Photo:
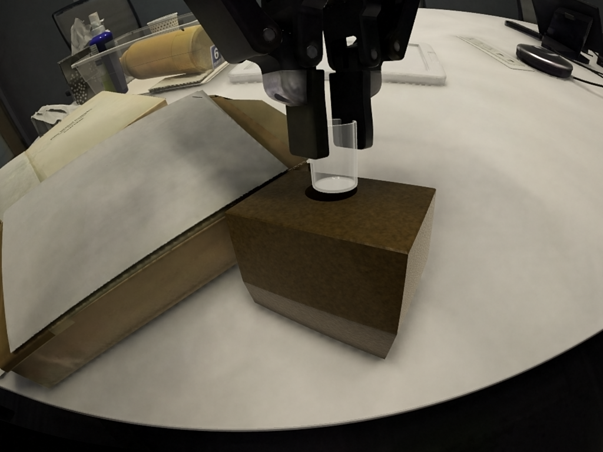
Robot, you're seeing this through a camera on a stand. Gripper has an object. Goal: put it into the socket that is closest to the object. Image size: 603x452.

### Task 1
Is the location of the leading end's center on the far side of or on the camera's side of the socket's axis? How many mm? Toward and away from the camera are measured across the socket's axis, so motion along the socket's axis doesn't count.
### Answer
far side, 1.3 mm

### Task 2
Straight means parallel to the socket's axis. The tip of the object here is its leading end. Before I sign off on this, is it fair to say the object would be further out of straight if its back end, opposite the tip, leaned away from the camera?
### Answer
Yes

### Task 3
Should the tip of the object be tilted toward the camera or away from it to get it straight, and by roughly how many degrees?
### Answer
Away from the camera, 3°

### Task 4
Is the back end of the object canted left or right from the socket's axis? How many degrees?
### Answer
right, 1°

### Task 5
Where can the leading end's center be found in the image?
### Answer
(335, 185)

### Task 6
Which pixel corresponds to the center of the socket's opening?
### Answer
(331, 190)

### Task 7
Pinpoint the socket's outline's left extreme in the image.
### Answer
(304, 191)

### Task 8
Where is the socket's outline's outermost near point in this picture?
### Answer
(331, 201)

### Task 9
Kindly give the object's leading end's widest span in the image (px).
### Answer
45 px

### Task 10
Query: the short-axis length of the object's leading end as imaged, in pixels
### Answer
15 px

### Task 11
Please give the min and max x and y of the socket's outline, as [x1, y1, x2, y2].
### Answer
[304, 180, 357, 201]

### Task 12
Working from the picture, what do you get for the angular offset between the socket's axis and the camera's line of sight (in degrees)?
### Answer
67°

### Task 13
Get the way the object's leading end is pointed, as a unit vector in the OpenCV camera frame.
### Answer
[0.09, 0.89, 0.45]

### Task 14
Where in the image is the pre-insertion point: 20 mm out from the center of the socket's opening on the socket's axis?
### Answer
(327, 150)

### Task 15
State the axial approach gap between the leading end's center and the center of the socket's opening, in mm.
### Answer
1.7 mm

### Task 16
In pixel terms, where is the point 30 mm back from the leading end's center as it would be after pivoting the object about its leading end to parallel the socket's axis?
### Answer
(330, 125)

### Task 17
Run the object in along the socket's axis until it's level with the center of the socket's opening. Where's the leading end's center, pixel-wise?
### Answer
(335, 188)

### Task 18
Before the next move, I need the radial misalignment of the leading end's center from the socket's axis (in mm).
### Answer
2.5 mm

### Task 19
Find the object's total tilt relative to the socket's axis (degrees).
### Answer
3°
